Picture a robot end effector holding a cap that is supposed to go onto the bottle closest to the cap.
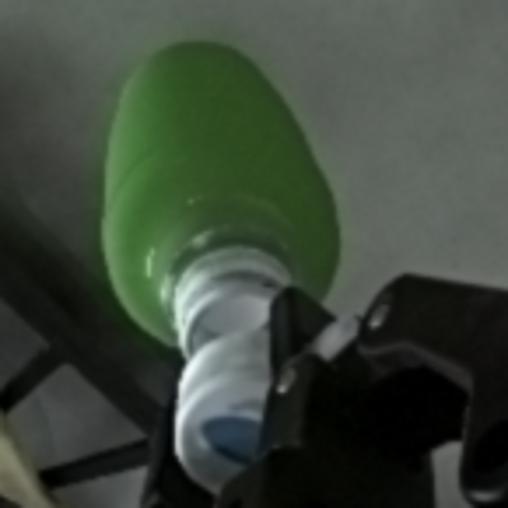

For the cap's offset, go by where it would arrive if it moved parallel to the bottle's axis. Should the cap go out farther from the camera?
No
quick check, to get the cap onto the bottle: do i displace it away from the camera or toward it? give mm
toward the camera, 2.4 mm
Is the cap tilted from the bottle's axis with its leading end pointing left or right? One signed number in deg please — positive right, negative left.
6
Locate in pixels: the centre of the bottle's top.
[243, 342]
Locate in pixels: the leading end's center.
[254, 395]
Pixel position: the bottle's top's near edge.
[231, 290]
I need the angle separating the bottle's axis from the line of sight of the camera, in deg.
29°
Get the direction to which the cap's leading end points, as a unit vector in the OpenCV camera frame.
[0.02, -0.32, 0.95]
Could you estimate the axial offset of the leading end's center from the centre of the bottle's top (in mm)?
17.9 mm
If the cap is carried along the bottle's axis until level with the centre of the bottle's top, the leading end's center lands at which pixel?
[244, 352]
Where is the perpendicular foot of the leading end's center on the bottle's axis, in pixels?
[253, 385]
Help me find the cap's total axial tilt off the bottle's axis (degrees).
7°
